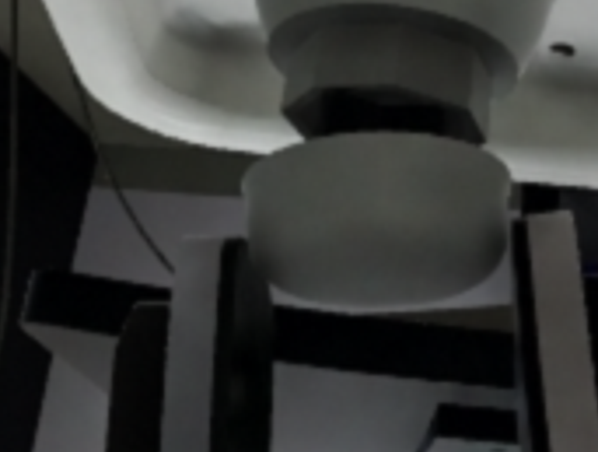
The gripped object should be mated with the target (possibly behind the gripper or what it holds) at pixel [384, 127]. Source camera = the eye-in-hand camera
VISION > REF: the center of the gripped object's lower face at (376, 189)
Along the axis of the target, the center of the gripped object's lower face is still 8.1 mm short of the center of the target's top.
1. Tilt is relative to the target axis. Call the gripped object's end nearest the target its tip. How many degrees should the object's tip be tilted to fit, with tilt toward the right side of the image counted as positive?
8°
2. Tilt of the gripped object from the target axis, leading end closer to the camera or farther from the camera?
farther
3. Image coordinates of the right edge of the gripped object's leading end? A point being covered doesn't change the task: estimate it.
(510, 188)
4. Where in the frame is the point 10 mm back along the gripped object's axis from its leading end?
(378, 275)
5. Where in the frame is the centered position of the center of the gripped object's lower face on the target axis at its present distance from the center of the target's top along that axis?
(375, 193)
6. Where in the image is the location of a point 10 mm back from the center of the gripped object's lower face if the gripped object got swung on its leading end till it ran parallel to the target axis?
(365, 275)
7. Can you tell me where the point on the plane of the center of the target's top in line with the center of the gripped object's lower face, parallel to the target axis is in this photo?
(385, 122)
